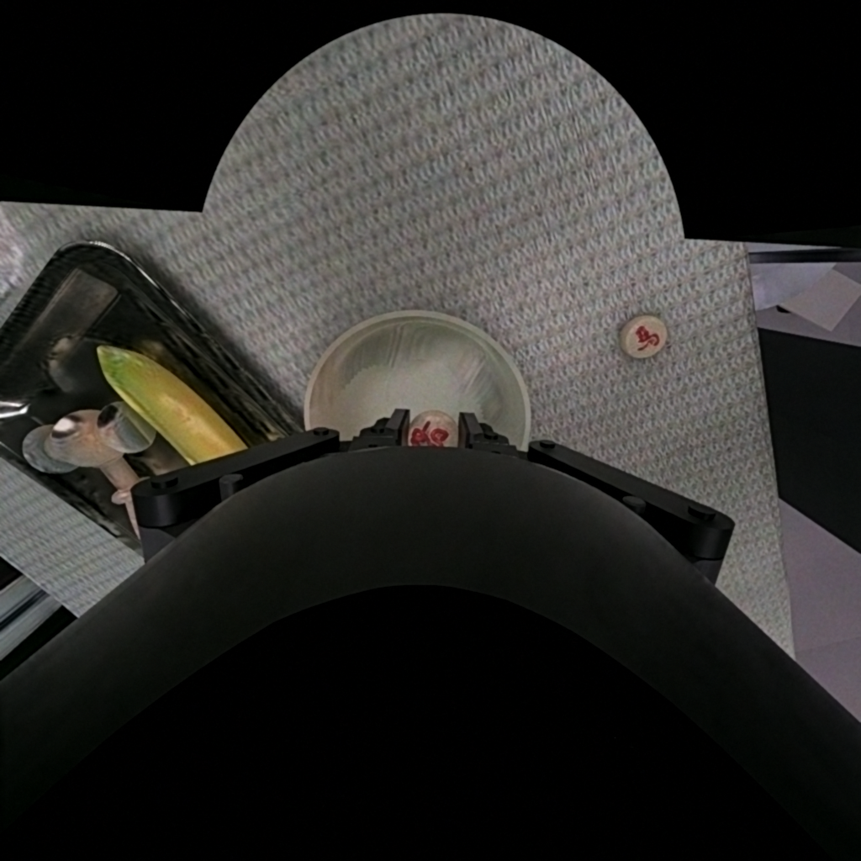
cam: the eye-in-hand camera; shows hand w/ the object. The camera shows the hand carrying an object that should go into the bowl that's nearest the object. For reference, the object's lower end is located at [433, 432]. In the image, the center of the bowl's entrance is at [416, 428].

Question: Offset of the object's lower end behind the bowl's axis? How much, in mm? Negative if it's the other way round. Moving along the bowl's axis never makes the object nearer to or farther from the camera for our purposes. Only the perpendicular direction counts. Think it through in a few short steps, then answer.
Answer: Leading end at [433, 432], bowl at [416, 428]
Gap along the axis ≈ 15.7 mm
Pushed straight in, it lands at [434, 419]
Its miss has a component of 10.2 px toward the viewer
Scale that way ≈ 1.72 px/mm
Offset = 10.2 / 1.72 = 5.9 mm
=> -5.9
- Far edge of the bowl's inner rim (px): [407, 514]
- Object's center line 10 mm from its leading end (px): [433, 440]
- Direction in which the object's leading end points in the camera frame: [0.02, -0.35, 0.94]
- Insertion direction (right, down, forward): [0.03, -0.41, 0.91]
